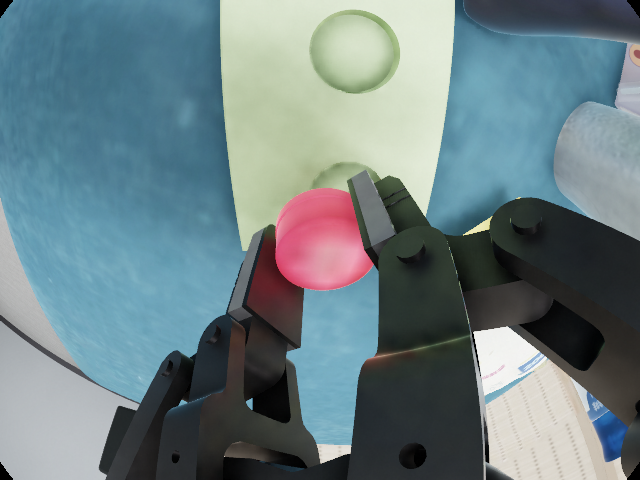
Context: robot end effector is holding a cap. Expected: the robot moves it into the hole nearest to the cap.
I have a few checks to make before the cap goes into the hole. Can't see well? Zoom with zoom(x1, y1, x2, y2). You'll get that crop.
zoom(200, 80, 400, 280)
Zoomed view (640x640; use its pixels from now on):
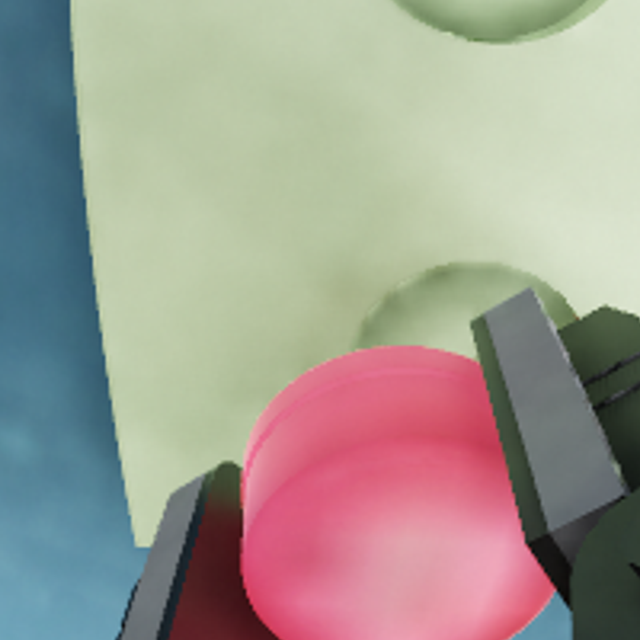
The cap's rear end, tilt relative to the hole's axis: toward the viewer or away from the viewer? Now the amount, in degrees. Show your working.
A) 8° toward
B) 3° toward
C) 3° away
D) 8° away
If it were straight, the cap would be seen about 32° from end-on
It's seen about 40° from end-on
Its rear end leans 40 - 32 = 8° away from the viewer, so its leading end points toward the viewer
So: D
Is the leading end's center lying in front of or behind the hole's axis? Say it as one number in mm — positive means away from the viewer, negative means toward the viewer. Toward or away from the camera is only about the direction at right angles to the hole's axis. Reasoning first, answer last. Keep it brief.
Leading end at (393, 472), hole at (471, 379)
Gap along the axis ≈ 26.3 mm
Pushed straight in, it lands at (390, 363)
Its miss has a component of 26.0 px toward the viewer
Scale that way ≈ 6.97 px/mm
Offset = 26.0 / 6.97 = 3.7 mm
So: -3.7
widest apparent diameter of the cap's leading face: 299 px
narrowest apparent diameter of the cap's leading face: 229 px
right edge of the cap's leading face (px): (541, 449)
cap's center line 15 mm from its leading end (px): (408, 580)
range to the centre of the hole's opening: 11.2 cm
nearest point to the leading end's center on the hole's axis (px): (495, 490)
